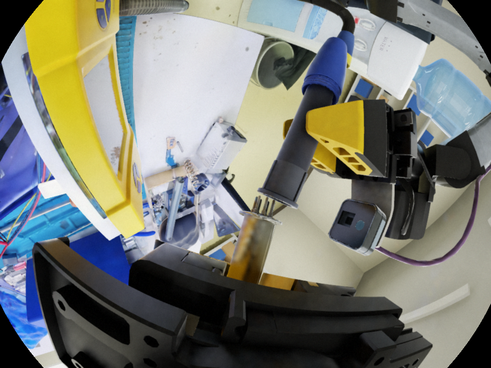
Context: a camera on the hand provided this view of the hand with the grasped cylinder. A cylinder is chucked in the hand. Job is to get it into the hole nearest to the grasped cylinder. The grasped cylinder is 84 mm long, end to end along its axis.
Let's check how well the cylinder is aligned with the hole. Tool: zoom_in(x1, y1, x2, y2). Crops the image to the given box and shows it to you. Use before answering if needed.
zoom_in(220, 160, 330, 270)
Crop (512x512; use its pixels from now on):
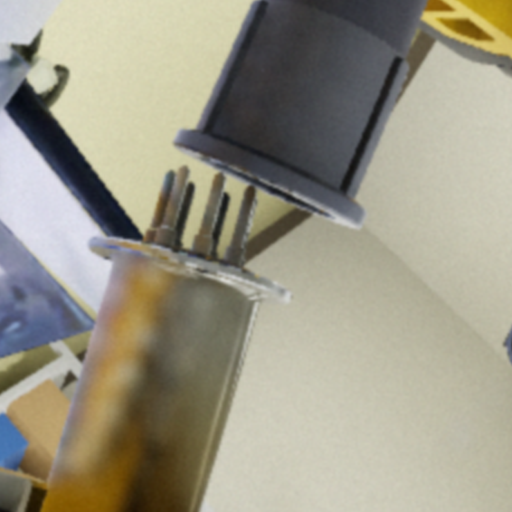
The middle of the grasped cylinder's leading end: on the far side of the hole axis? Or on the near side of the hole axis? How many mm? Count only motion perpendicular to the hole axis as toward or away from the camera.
Can't tell exactly from this view: somewhere between 23.0 mm to the near side and 0.0 mm. I'd look again from closer, or from another side.
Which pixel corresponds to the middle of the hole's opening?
(266, 187)
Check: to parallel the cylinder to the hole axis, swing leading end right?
Yes
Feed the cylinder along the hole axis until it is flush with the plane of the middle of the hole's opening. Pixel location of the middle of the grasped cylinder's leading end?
(221, 165)
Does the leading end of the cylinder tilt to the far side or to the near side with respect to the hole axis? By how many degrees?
10° to the far side
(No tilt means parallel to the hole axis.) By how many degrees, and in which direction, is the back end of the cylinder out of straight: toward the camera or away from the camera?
10°, toward the camera
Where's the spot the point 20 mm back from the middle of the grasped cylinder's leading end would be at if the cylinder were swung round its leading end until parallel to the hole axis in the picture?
(153, 310)
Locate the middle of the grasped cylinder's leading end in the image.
(214, 181)
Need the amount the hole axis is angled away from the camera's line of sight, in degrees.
87
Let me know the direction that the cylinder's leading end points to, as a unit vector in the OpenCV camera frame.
[0.28, -0.93, 0.25]
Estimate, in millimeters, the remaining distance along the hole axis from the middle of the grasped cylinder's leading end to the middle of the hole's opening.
2.4 mm
